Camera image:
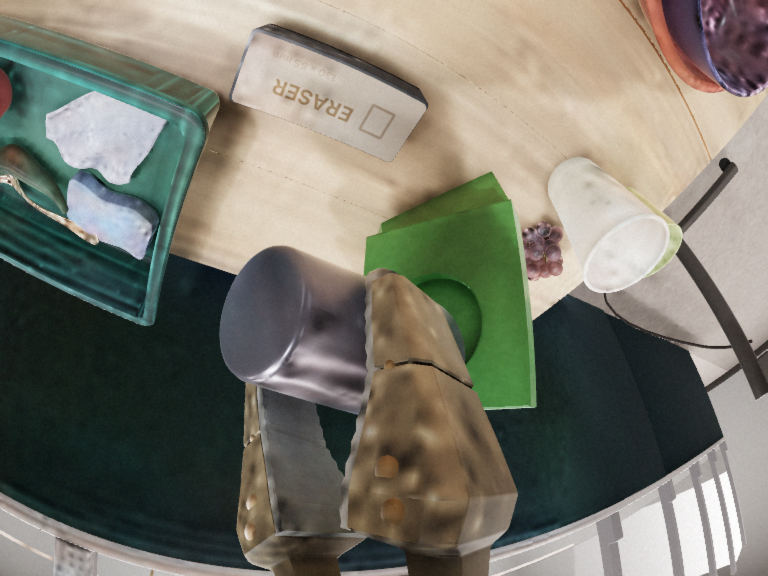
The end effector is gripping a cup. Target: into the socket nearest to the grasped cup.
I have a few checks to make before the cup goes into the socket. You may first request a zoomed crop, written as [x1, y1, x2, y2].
[240, 160, 610, 530]
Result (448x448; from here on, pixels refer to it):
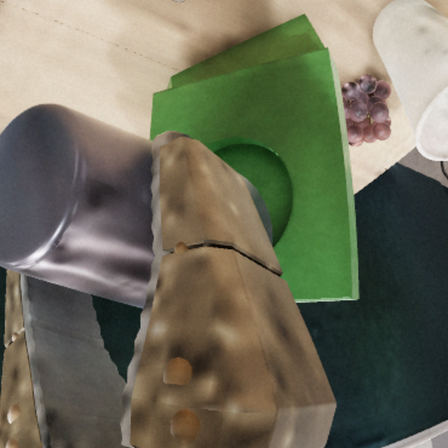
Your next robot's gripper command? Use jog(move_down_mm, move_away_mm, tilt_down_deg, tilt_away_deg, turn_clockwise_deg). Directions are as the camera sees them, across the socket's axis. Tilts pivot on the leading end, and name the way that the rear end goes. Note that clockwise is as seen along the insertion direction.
jog(-24.0, 10.0, 0, 1, 0)
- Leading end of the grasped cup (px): [197, 241]
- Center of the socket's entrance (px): [225, 202]
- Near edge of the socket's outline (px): [287, 225]
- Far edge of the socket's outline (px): [173, 181]
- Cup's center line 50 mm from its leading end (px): [132, 221]
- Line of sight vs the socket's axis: 29°
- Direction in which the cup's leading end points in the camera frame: [0.53, 0.32, 0.78]
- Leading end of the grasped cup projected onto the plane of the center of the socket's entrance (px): [223, 249]
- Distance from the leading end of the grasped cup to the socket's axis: 26 mm
